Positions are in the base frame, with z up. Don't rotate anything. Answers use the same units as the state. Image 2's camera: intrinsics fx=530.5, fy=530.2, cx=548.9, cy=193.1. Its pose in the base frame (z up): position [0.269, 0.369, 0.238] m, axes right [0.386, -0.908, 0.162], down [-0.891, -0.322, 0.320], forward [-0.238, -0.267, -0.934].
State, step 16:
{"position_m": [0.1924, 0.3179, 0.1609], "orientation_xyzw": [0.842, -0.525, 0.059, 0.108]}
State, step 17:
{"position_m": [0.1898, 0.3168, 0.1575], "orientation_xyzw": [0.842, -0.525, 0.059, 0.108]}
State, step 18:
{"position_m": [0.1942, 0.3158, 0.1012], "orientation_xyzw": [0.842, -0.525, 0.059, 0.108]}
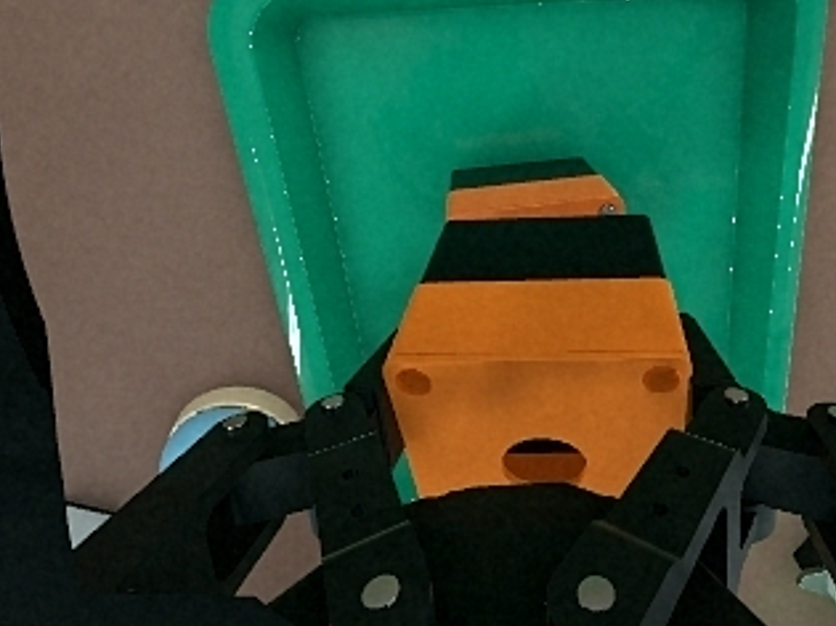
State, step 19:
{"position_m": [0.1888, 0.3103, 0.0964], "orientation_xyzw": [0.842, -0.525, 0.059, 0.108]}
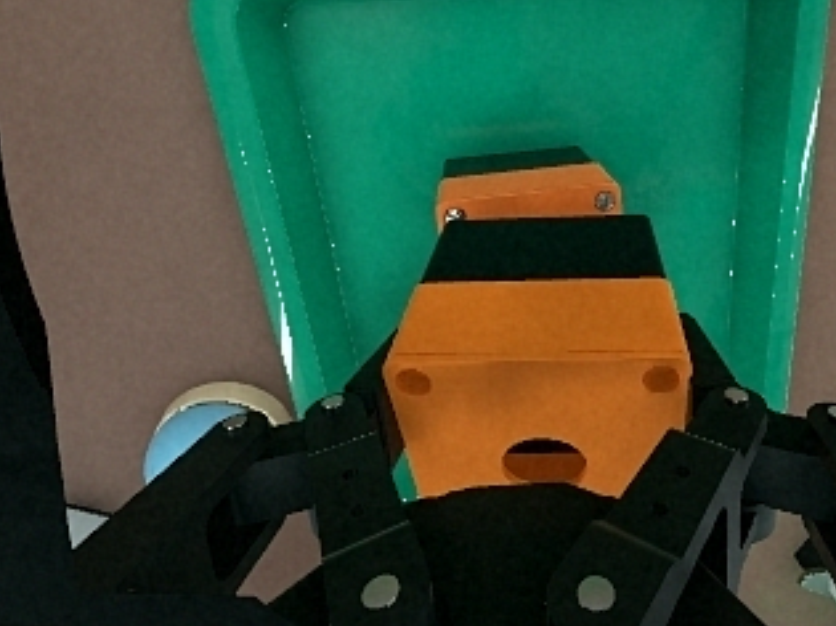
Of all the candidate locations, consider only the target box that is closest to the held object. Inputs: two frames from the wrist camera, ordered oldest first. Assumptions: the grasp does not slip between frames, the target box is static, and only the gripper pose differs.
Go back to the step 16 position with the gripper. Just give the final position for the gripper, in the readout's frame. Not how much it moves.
[0.1924, 0.3179, 0.1609]
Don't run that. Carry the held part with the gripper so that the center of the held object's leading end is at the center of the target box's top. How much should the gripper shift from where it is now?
[-0.0018, 0.0025, -0.0170]
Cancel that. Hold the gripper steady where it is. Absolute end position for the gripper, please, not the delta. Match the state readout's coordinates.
[0.1888, 0.3103, 0.0964]
